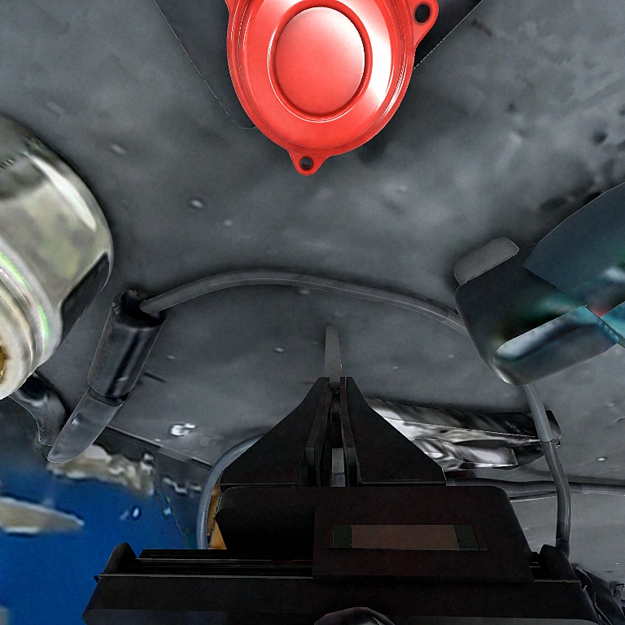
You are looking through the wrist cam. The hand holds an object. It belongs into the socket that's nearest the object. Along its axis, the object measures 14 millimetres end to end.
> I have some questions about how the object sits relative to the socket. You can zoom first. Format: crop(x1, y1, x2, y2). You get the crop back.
crop(280, 360, 380, 460)
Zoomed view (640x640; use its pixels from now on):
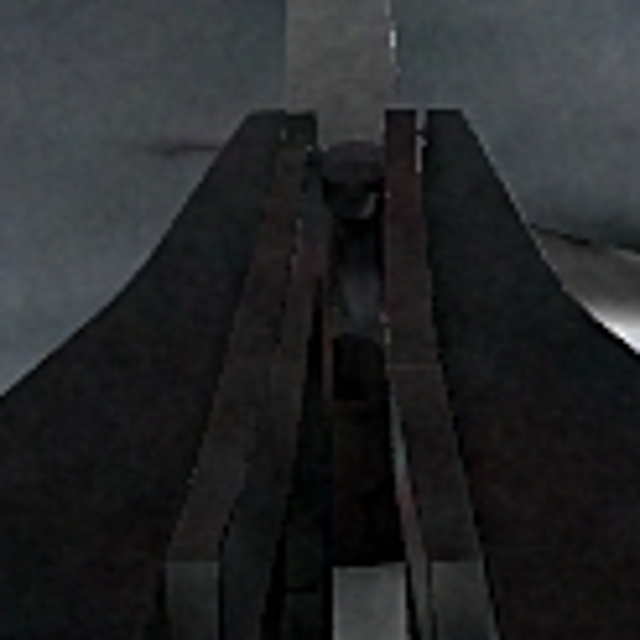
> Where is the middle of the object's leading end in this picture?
(368, 312)
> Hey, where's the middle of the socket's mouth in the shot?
(350, 367)
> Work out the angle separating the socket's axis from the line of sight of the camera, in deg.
35
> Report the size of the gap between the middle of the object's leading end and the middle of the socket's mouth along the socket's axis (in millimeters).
2
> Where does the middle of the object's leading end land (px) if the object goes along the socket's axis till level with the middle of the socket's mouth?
(370, 331)
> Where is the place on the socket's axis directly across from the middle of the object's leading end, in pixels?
(348, 349)
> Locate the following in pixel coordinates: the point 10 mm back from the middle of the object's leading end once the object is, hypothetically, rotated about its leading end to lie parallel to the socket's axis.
(361, 227)
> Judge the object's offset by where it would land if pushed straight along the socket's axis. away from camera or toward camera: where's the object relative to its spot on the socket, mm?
away from camera, 3 mm
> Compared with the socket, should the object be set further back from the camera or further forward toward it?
Further forward
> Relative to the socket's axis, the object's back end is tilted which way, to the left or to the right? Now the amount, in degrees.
0 degrees
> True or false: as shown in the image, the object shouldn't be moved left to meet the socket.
False
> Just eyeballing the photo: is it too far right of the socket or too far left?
It's too far right.
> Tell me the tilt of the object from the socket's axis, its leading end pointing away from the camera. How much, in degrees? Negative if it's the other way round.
-15
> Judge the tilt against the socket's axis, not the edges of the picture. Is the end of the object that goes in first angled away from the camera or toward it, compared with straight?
toward
